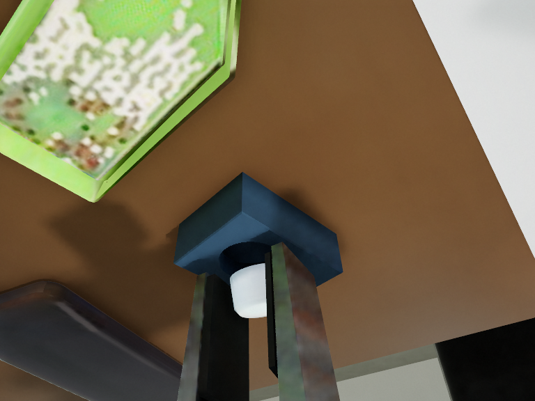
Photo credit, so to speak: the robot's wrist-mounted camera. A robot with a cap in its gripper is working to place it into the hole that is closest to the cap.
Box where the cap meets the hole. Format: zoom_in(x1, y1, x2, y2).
zoom_in(180, 200, 350, 370)
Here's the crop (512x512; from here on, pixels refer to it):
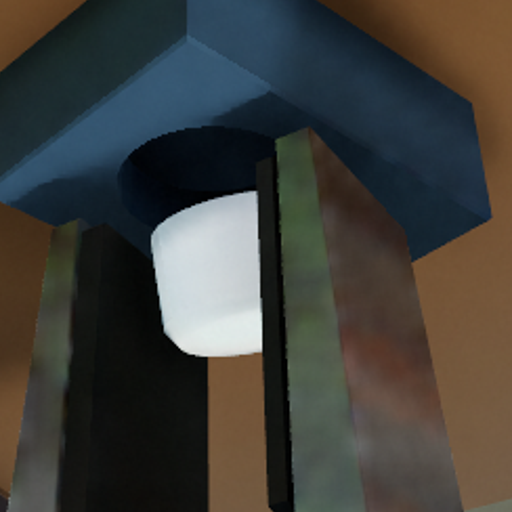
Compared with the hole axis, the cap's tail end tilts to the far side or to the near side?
Far side
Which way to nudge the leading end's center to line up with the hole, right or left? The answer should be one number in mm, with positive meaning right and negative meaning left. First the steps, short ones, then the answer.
Leading end at (241, 226), hole at (212, 186)
Gap along the axis ≈ 6.2 mm
Pushed straight in, it lands at (240, 184)
Its miss has a component of 28.1 px right
Scale that way ≈ 8.05 px/mm
Offset = 28.1 / 8.05 = 3.5 mm
Final answer: -3.5
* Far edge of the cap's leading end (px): (237, 255)
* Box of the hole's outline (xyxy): [116, 126, 307, 239]
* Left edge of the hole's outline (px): (116, 187)
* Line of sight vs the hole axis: 54°
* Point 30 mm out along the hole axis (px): (212, 413)
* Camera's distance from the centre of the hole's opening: 16.3 cm
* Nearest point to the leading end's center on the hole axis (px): (212, 228)
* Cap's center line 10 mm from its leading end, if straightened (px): (242, 298)
